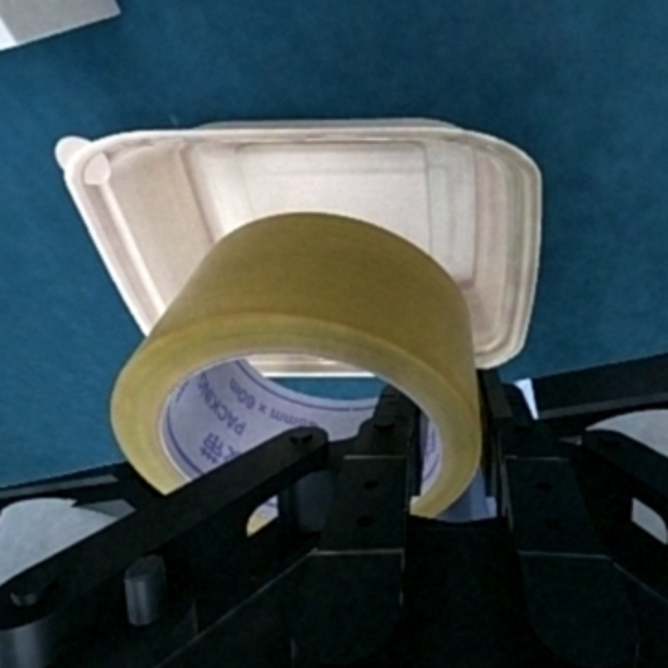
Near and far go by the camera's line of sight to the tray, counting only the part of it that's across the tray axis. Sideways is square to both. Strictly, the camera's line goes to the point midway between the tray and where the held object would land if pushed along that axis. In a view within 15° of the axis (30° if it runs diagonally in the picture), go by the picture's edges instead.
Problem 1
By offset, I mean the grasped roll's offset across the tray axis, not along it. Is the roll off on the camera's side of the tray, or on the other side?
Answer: the camera's side
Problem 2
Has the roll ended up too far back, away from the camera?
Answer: No
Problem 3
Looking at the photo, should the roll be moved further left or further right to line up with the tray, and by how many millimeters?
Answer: Further left, 10.3 mm
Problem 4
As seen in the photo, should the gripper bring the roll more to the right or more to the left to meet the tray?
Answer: It should bring it more to the left.
